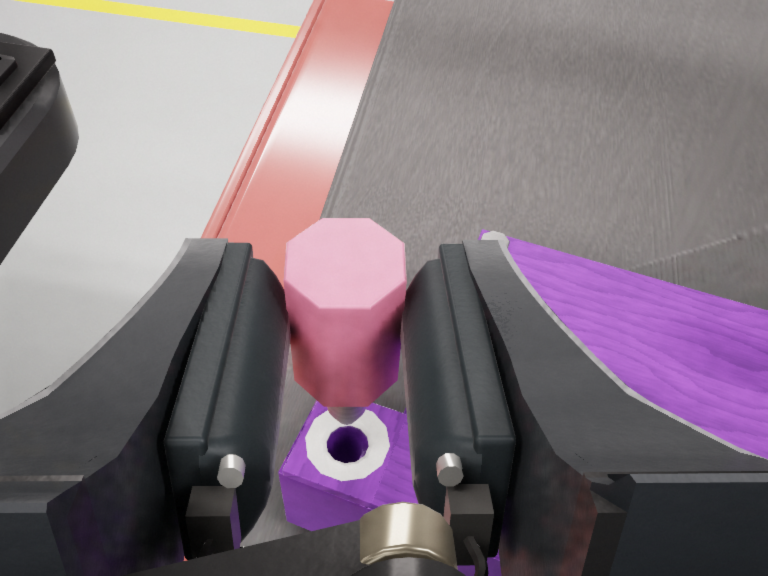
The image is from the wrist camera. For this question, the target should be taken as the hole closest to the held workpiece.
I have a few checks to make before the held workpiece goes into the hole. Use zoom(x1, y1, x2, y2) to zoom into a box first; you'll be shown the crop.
zoom(240, 330, 450, 540)
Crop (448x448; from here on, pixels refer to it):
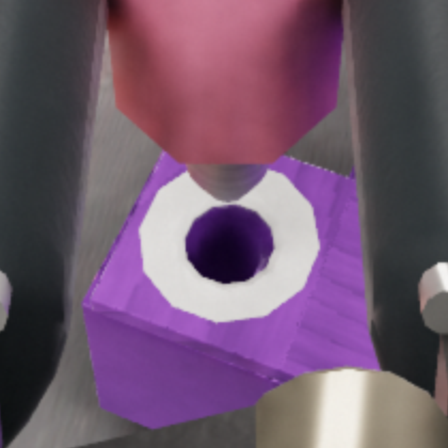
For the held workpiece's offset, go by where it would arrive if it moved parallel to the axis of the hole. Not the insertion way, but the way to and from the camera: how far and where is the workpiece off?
4 mm too close to the camera
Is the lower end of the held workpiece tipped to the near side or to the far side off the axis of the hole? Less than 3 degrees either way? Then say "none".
none
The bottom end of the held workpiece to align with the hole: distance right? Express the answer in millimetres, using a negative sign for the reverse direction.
0
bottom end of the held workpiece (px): [227, 184]
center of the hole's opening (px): [229, 238]
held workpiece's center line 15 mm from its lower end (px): [227, 102]
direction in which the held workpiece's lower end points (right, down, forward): [-0.03, 0.63, 0.78]
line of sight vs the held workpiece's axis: 29 degrees
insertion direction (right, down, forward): [-0.03, 0.64, 0.77]
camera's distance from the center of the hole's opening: 17.7 cm
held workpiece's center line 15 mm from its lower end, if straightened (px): [226, 101]
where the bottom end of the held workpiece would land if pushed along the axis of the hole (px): [229, 271]
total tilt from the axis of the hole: 1 degree
